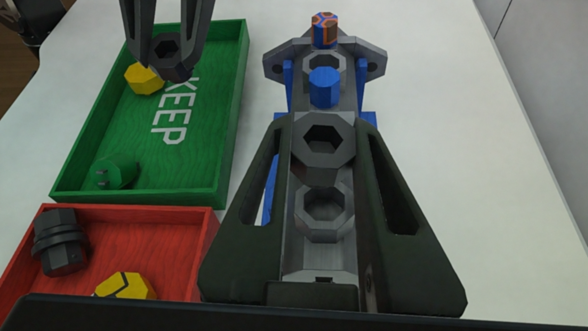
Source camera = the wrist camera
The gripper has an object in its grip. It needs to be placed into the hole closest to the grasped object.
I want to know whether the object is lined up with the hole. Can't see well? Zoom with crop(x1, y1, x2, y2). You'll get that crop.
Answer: crop(270, 120, 390, 240)
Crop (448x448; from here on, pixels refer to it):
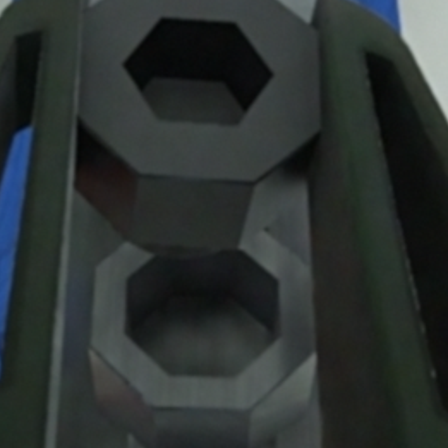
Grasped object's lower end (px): [176, 192]
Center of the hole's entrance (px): [202, 306]
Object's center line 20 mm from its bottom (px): [196, 76]
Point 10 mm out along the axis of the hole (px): [202, 261]
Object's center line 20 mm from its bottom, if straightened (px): [173, 72]
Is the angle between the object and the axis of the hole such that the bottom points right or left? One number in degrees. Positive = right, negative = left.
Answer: -6
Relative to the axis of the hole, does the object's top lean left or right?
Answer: Right
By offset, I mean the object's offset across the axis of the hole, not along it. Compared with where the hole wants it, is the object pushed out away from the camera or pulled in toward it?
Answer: Pushed out
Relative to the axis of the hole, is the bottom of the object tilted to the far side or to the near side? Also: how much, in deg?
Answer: Far side, 1 degree
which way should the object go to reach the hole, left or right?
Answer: right
